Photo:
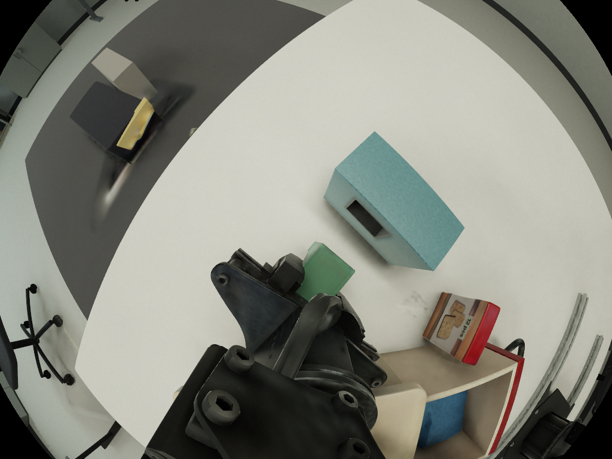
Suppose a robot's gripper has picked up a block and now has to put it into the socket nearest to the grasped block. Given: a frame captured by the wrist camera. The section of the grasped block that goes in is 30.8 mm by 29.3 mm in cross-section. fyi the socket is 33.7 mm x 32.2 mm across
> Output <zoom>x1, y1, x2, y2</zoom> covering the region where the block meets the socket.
<zoom>290, 170, 460, 340</zoom>
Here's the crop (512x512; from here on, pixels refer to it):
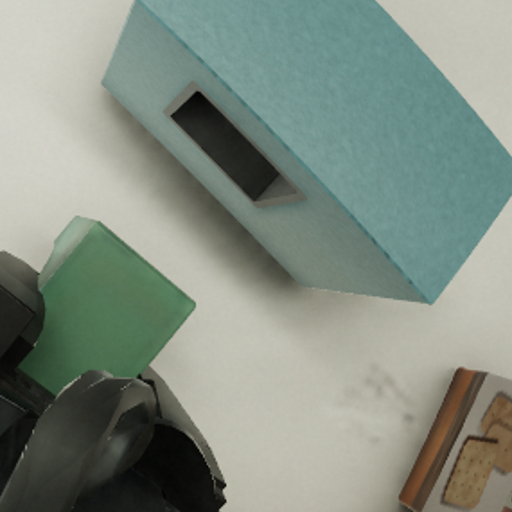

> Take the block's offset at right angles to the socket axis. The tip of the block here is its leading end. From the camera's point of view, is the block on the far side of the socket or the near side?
The near side

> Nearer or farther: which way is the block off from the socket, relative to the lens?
Nearer

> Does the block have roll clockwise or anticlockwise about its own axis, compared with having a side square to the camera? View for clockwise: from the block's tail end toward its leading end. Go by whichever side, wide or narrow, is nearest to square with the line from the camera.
Clockwise

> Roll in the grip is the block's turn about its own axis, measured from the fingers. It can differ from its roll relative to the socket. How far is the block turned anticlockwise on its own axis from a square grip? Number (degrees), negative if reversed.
0

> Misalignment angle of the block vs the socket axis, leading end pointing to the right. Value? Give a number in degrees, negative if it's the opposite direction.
-5

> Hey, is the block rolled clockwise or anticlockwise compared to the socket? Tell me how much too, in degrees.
7° clockwise

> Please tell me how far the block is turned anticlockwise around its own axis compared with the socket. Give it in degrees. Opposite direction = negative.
-7
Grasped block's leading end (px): (133, 256)
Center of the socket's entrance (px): (229, 151)
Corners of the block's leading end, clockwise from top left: (75, 213), (98, 218), (200, 305), (162, 286)
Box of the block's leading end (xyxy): [75, 213, 200, 305]
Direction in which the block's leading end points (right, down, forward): [0.64, -0.77, 0.08]
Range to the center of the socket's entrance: 17.4 cm
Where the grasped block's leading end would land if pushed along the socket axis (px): (234, 150)
